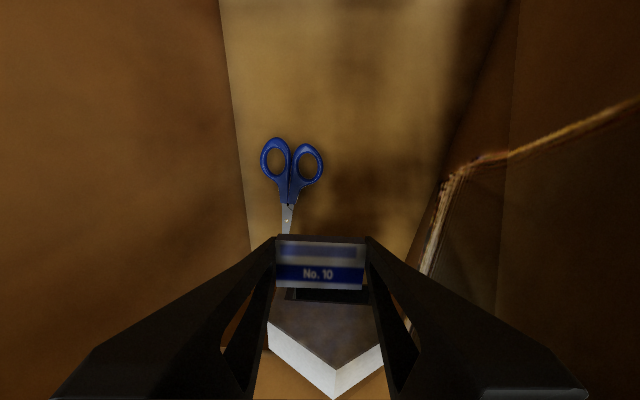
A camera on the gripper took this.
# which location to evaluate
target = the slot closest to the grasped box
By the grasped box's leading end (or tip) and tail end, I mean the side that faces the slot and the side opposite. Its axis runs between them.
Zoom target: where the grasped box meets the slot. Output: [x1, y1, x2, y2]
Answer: [170, 160, 370, 360]
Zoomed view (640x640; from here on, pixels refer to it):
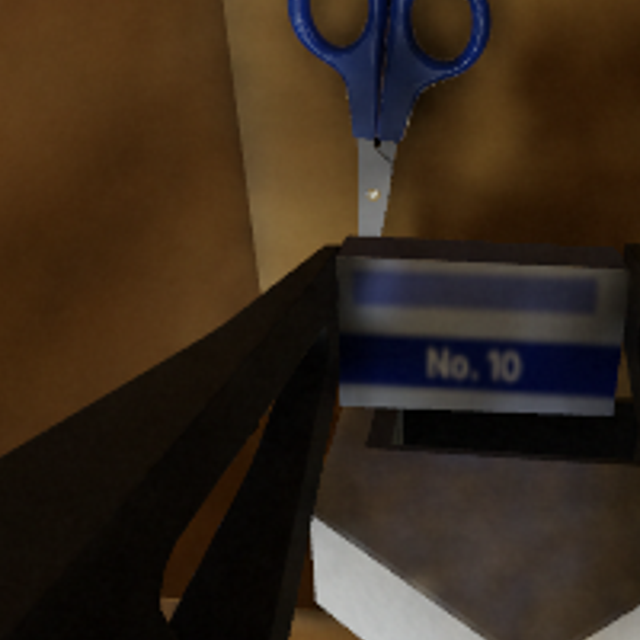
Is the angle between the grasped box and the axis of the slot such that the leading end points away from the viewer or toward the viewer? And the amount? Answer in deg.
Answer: 14° toward
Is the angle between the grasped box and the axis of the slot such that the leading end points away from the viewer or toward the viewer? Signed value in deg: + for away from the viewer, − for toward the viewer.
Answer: -14
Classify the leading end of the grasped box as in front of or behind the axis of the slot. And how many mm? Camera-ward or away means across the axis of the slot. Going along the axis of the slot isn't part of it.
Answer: 7 mm in front
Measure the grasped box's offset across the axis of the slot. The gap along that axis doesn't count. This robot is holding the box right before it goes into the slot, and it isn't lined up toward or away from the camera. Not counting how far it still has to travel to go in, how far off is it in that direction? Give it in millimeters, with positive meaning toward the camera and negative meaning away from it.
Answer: +7 mm
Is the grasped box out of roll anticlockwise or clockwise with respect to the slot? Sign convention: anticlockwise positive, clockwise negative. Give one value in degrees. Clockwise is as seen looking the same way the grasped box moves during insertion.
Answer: +2
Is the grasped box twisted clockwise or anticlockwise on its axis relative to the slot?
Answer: Anticlockwise
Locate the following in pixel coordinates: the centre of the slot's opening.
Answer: x=522, y=423
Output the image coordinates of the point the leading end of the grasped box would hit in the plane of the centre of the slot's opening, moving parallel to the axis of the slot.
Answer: x=474, y=445
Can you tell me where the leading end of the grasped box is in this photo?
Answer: x=476, y=392
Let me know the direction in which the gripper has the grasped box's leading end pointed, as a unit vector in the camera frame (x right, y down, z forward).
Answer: [-0.05, 0.99, 0.11]
